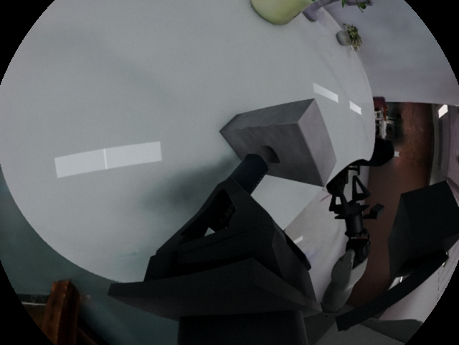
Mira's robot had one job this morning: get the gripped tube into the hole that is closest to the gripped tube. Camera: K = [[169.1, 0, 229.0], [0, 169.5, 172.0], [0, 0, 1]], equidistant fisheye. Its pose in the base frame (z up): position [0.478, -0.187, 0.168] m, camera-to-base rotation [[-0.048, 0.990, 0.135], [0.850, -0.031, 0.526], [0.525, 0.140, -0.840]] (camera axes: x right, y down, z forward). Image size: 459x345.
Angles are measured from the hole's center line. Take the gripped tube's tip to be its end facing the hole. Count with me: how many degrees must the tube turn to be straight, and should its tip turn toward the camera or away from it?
4 degrees, toward the camera.
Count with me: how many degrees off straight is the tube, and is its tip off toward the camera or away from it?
4 degrees, away from the camera.
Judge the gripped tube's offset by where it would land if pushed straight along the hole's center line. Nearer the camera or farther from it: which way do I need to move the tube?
Nearer the camera.
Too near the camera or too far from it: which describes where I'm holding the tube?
Too far from it.
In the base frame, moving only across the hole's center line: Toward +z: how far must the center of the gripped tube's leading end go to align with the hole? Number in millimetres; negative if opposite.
5.5
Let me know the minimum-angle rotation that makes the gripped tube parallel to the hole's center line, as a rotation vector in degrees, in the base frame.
[3, 3, 1]
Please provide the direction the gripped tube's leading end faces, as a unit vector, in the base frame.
[-0.69, 0.72, -0.08]
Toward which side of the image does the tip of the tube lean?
Left
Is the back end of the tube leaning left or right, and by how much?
Right, 2°
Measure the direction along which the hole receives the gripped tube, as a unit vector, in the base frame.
[-0.71, 0.71, 0.00]
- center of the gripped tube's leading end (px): x=258, y=162
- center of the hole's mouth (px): x=269, y=154
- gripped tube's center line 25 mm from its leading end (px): x=242, y=182
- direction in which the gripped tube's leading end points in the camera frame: [0.60, -0.72, 0.35]
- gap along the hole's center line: 11.1 mm
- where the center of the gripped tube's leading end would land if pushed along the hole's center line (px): x=264, y=154
